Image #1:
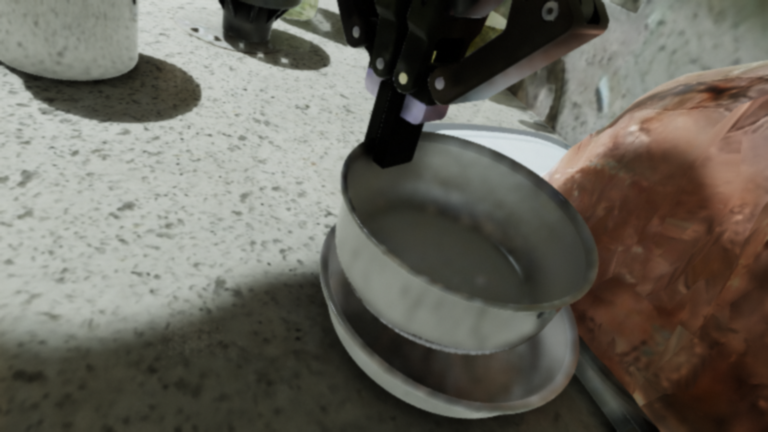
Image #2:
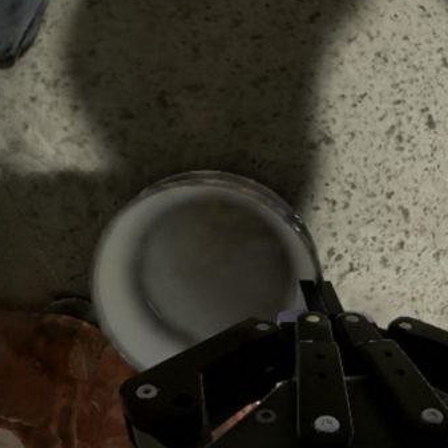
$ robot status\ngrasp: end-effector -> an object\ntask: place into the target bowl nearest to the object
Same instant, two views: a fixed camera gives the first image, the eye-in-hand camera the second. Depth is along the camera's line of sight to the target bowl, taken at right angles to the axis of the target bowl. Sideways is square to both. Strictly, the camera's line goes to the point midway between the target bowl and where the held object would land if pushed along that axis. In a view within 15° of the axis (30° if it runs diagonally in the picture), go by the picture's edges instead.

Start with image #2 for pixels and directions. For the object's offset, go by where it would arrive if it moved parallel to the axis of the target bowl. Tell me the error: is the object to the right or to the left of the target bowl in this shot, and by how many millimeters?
To the right, 0.9 millimeters
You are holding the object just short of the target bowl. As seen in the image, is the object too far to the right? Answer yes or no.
Yes
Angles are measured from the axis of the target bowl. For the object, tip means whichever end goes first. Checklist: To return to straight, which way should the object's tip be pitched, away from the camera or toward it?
The tip should be pitched 2° toward the camera.
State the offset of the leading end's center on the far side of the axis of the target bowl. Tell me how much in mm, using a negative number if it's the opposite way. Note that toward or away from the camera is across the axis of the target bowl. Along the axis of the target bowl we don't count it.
-12.7
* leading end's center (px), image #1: (437, 270)
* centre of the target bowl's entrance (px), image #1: (453, 282)
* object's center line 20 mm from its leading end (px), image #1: (452, 240)
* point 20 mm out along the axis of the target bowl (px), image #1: (469, 253)
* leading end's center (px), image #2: (214, 272)
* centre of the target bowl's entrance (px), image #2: (208, 284)
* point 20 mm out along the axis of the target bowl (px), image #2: (202, 299)
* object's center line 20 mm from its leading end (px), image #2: (208, 285)
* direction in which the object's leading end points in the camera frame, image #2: [0.03, -0.25, 0.97]
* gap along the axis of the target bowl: 8.4 mm
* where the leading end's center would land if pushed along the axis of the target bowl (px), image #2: (216, 267)
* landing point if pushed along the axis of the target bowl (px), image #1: (431, 282)
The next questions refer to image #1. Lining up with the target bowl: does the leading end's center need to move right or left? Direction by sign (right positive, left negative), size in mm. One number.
9.3
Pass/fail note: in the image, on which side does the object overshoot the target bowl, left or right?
Left
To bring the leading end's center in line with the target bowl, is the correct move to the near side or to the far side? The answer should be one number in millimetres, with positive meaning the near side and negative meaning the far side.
-8.6
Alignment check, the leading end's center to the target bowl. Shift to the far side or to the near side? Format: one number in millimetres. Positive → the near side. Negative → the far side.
-8.6
